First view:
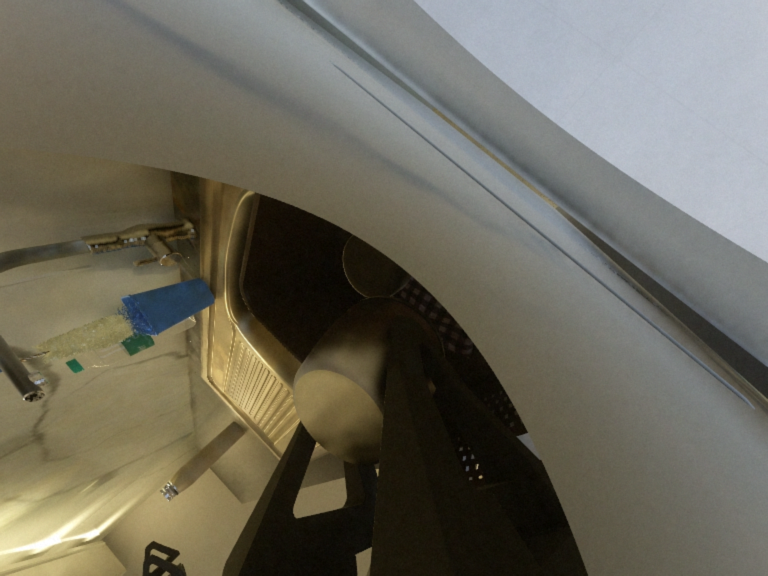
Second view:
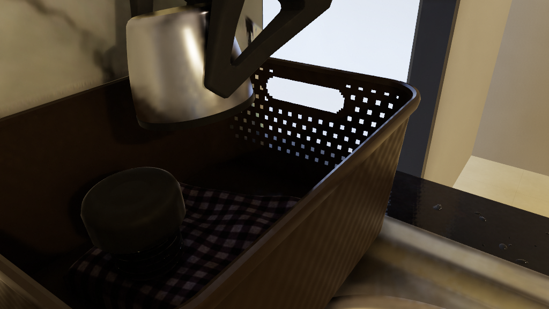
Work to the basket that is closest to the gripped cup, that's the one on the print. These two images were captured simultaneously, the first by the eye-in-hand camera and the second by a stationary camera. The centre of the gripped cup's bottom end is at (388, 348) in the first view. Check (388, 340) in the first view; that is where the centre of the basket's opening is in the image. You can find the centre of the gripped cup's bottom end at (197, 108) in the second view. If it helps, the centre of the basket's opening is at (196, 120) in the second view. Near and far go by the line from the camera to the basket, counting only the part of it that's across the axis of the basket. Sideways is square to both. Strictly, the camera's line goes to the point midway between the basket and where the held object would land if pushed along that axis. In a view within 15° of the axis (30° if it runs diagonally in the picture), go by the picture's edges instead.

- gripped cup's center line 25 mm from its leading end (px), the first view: (369, 374)
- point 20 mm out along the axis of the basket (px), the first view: (372, 361)
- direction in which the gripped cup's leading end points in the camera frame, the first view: [0.39, -0.28, 0.88]
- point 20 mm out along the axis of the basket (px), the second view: (193, 86)
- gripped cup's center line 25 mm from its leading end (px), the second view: (186, 64)
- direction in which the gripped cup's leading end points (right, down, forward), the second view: [0.15, 0.90, 0.41]
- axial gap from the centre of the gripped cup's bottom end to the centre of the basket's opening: 6.0 mm
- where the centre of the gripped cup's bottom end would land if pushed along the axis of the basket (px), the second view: (198, 118)
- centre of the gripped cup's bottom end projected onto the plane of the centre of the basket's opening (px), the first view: (392, 341)
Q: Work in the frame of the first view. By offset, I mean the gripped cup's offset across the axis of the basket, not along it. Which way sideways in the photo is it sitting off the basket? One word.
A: right
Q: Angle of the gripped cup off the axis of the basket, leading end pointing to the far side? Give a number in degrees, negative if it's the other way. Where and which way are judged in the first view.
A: 10
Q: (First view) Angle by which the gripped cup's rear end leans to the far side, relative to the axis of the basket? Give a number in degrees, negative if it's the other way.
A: -10
